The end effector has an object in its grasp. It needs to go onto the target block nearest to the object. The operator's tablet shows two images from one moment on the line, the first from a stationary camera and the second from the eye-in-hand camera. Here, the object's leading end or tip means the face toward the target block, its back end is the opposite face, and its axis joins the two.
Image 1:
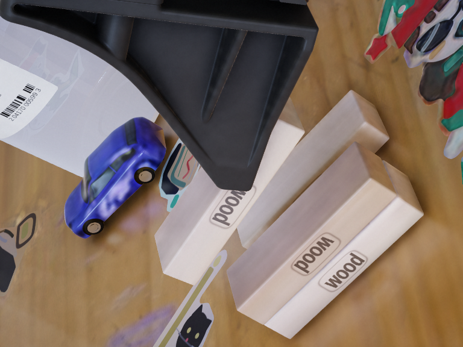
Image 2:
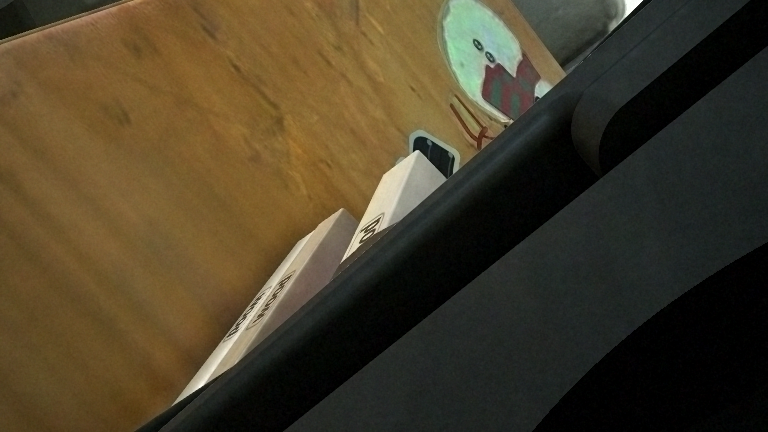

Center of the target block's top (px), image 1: [295, 225]
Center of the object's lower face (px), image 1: [242, 192]
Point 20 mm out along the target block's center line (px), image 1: [256, 202]
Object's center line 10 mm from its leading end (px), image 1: [220, 183]
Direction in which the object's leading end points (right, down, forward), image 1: [0.83, 0.36, 0.42]
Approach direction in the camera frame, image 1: [0.74, 0.46, 0.49]
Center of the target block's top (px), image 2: [317, 320]
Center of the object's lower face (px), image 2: [377, 291]
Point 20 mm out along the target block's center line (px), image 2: [360, 298]
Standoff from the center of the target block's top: 27.0 mm
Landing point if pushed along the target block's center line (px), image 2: [317, 322]
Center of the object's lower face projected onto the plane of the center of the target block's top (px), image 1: [295, 224]
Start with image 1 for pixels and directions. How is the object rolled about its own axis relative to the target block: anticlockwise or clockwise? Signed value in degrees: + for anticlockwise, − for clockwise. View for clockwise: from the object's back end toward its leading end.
2
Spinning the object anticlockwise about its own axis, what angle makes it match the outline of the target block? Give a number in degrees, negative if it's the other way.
-2
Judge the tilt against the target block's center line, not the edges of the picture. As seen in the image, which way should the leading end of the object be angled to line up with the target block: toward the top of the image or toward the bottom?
bottom
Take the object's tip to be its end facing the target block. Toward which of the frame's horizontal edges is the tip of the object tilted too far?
Toward the top edge
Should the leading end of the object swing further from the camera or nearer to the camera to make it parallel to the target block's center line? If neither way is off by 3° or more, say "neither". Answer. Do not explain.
Further
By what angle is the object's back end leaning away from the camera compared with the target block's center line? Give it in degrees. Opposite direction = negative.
4
